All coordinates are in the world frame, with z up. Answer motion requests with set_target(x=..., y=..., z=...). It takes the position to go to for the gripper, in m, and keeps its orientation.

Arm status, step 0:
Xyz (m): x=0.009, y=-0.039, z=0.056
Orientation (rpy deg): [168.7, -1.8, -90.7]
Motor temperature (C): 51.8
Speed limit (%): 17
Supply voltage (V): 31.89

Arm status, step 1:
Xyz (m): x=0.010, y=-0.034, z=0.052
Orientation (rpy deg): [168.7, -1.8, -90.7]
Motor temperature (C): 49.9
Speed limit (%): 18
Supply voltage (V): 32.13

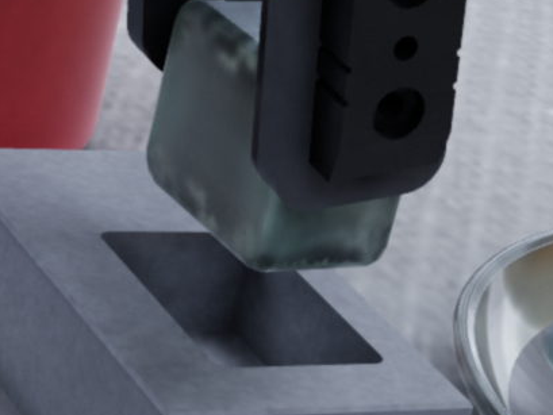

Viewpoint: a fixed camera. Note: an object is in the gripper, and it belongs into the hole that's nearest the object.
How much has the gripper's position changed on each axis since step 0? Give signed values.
x=0.001, y=0.005, z=-0.004
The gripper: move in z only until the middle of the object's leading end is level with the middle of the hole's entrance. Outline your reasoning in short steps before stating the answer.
Now at x=0.010, y=-0.034, z=0.052
Move by x=0.000, y=0.000, z=-0.010
x: 0.010 + 0.000 = 0.010
y: -0.034 + 0.000 = -0.034
z: 0.052 - 0.010 = 0.042
Answer: set_target(x=0.010, y=-0.034, z=0.042)
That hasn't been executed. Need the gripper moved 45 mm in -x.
set_target(x=-0.035, y=-0.034, z=0.052)
